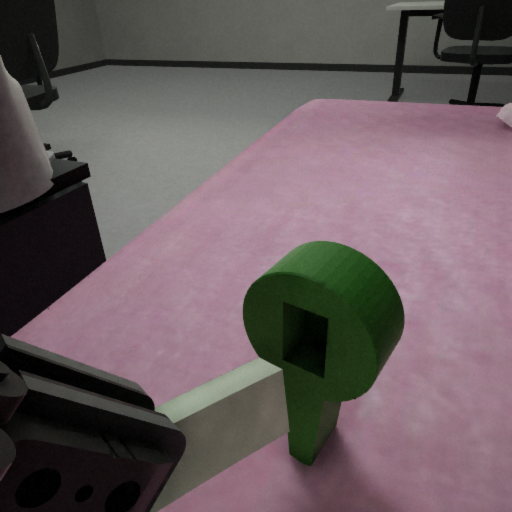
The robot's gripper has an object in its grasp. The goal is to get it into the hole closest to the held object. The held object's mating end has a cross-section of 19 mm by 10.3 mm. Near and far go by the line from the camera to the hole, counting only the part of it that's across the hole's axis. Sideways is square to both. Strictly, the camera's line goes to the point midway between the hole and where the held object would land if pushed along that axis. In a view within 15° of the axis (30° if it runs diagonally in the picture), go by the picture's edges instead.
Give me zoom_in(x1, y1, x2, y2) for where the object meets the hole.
zoom_in(80, 202, 390, 512)
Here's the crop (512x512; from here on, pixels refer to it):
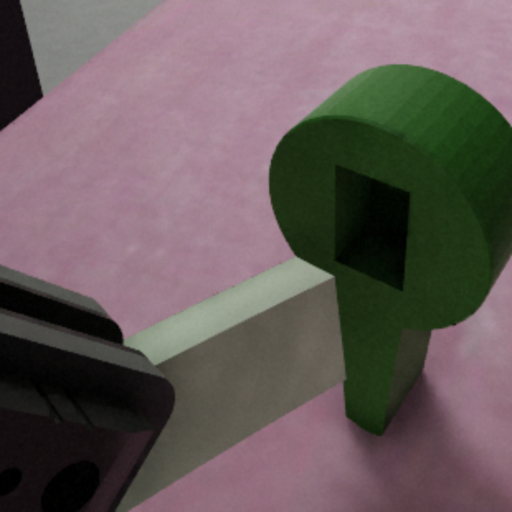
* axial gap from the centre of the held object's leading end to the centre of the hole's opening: 21.3 mm
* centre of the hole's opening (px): (369, 229)
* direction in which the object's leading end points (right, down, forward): [0.78, -0.26, 0.57]
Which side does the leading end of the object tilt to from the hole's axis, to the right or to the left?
right
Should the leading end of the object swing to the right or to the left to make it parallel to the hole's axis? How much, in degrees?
17° left
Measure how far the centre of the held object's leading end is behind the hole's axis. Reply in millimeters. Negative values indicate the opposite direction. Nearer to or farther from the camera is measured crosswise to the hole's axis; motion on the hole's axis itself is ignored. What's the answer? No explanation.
0.4
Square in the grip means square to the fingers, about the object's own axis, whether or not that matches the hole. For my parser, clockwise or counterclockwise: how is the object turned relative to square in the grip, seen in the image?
counterclockwise
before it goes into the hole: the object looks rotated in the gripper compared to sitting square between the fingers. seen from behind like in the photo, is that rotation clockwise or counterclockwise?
counterclockwise
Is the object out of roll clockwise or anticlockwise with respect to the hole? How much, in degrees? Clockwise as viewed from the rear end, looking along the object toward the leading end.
14° anticlockwise
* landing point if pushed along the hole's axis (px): (382, 241)
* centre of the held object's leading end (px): (320, 317)
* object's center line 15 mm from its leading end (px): (246, 359)
